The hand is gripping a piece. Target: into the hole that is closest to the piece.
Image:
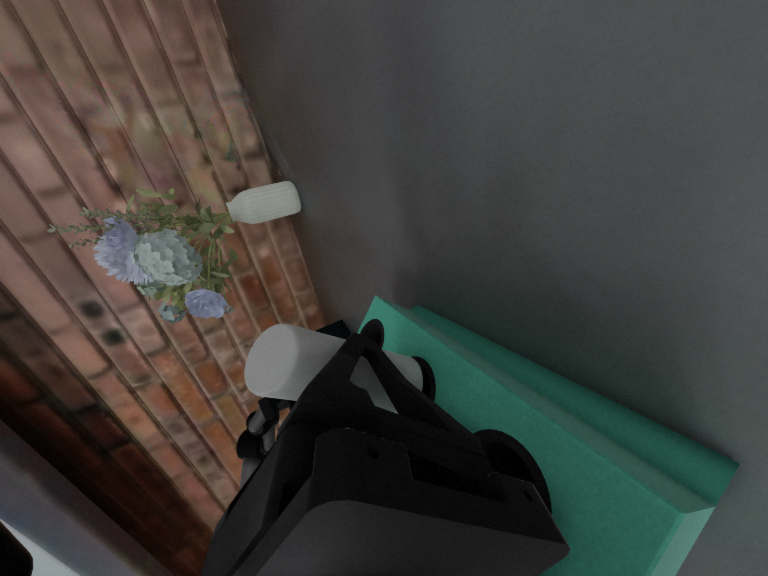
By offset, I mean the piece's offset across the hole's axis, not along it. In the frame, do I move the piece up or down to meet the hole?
down
